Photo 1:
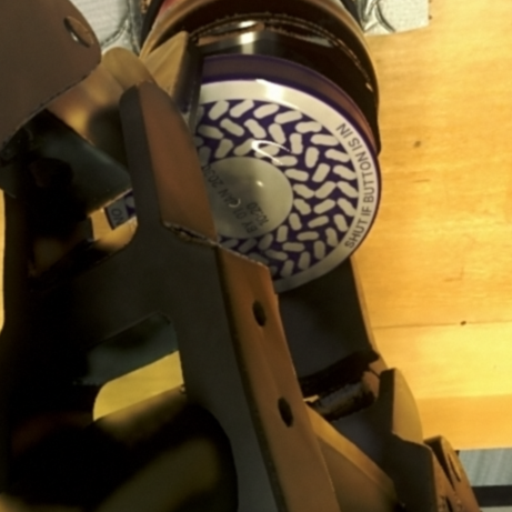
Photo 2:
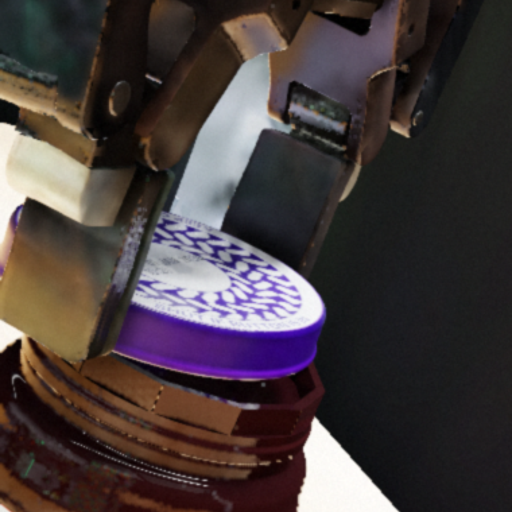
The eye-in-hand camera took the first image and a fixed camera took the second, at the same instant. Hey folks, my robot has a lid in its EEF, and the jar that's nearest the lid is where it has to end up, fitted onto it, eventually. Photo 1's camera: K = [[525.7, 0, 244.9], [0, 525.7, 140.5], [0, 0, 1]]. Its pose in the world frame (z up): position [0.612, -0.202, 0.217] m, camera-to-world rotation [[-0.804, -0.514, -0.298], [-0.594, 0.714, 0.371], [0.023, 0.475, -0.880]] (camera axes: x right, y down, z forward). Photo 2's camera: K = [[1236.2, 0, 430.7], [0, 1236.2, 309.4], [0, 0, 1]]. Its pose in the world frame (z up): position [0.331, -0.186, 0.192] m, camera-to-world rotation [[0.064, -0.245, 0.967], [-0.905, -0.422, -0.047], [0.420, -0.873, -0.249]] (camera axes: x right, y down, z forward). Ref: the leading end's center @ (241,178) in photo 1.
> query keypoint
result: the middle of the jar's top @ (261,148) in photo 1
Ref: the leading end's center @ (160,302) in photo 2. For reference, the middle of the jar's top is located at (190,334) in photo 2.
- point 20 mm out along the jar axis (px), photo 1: (265,194)
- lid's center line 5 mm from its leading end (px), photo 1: (241,190)
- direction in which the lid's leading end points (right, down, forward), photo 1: [0.00, -0.53, 0.85]
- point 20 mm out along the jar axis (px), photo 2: (228,247)
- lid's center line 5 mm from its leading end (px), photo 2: (168,280)
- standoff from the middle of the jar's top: 3 mm
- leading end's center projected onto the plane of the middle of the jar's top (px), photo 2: (154,317)
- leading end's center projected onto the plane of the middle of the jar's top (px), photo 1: (241,171)
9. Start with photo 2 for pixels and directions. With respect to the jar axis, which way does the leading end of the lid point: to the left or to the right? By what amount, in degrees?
right, 4 deg
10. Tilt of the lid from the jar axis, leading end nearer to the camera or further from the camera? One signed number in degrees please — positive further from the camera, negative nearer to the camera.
1
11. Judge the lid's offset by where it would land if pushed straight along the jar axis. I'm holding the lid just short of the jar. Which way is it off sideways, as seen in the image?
Left.
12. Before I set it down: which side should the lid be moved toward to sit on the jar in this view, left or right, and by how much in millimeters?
Right, 8 millimeters
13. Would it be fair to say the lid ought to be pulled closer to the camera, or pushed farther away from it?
pulled
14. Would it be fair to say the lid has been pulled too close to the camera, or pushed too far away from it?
pushed
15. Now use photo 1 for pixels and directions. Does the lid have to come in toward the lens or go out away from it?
in
